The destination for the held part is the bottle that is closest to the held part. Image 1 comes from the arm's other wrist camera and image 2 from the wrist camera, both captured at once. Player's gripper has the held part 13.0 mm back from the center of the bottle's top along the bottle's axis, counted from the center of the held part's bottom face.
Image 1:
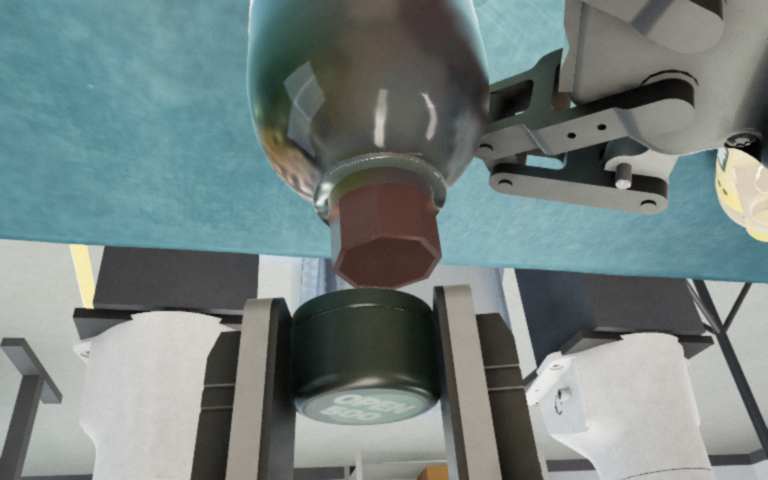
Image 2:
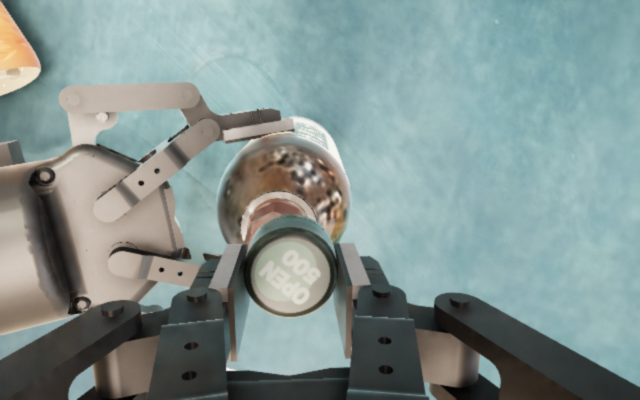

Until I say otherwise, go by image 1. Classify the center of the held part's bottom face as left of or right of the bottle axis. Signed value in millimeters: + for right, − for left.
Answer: -6.1

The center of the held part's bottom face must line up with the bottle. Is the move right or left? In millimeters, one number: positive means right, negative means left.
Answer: 6.1

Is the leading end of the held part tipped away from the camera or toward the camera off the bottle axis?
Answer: toward

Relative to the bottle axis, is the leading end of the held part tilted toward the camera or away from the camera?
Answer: toward

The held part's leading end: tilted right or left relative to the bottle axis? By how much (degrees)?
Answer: right, 1.4°

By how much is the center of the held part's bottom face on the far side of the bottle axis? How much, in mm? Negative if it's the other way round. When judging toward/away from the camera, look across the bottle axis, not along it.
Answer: 0.1
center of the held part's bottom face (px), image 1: (362, 319)
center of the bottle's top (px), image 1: (386, 264)
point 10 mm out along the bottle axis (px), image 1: (390, 304)
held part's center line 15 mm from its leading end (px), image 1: (365, 388)
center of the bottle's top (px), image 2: (276, 243)
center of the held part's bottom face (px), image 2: (291, 255)
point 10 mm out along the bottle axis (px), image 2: (274, 252)
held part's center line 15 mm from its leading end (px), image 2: (291, 270)
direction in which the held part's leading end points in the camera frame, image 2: [-0.05, -0.21, 0.98]
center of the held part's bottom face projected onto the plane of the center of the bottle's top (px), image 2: (292, 243)
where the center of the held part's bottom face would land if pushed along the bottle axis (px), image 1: (359, 266)
